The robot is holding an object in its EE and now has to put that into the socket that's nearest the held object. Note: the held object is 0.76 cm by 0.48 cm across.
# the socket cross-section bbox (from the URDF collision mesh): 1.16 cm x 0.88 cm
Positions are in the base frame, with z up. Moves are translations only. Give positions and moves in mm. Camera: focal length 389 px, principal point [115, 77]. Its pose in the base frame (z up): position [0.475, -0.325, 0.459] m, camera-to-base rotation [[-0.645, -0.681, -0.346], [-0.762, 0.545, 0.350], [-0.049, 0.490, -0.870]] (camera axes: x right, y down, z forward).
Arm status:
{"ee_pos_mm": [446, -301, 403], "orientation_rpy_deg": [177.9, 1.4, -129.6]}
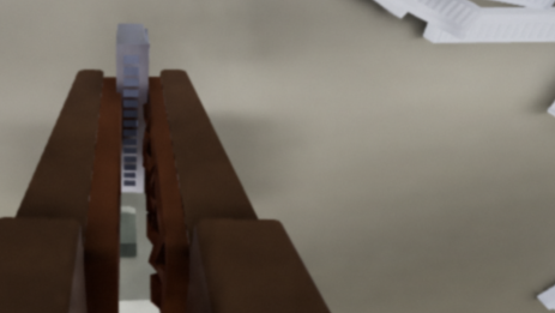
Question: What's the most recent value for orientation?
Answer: [177.9, 1.4, -129.6]
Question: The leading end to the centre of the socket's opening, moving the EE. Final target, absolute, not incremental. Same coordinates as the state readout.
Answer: [434, -287, 401]
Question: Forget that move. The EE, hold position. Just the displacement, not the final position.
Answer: [0, 0, 0]
